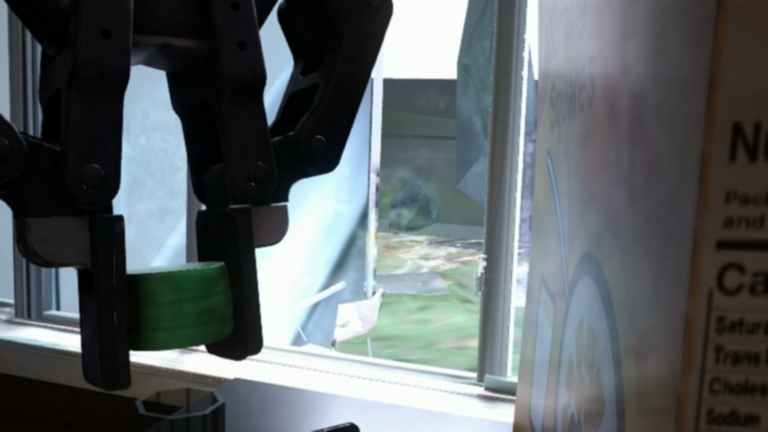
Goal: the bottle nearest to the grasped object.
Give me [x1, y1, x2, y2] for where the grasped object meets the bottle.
[80, 192, 320, 432]
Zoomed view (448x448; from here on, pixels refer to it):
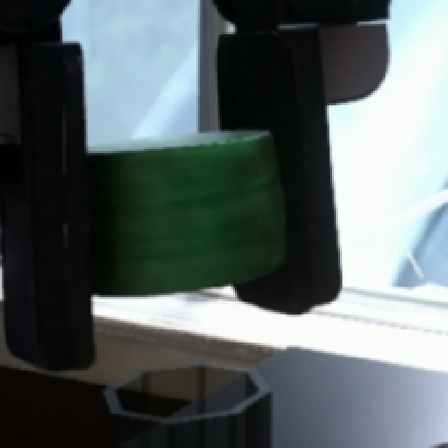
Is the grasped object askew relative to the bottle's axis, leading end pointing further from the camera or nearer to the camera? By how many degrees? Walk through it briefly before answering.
If it were straight, the grasped object would be seen about 74° from end-on
It's seen about 80° from end-on
Its upper end leans 80 - 74 = 6° further from the camera, so its leading end points nearer to the camera
=> nearer, 6°
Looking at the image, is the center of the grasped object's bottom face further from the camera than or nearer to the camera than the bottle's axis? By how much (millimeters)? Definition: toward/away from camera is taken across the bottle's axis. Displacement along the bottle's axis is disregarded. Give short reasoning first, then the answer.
Leading end at (184, 277), bottle at (187, 390)
Gap along the axis ≈ 15.0 mm
Pushed straight on, it lands at (183, 390)
Its miss has a component of 0.3 px nearer to the camera
Scale that way ≈ 2.87 px/mm
Offset = 0.3 / 2.87 = 0.1 mm
=> nearer, 0.1 mm
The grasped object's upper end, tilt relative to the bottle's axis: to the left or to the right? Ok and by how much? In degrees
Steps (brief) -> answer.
Leading end at (184, 277)
10 mm back along its center line: (177, 199)
If it were straight, that would be at (185, 200)
The difference has a component of 7.6 px to the left
At about 8.23 px/mm, that's 7.6 / 8.23 = 0.9 mm
Its upper end leans asin(0.9 / 10) = 5° that way, so its leading end points to the right
=> left, 5°
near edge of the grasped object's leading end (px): (183, 296)
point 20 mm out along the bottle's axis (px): (188, 238)
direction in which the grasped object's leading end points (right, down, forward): [0.08, 1.00, 0.03]
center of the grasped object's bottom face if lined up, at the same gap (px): (188, 276)
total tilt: 8°
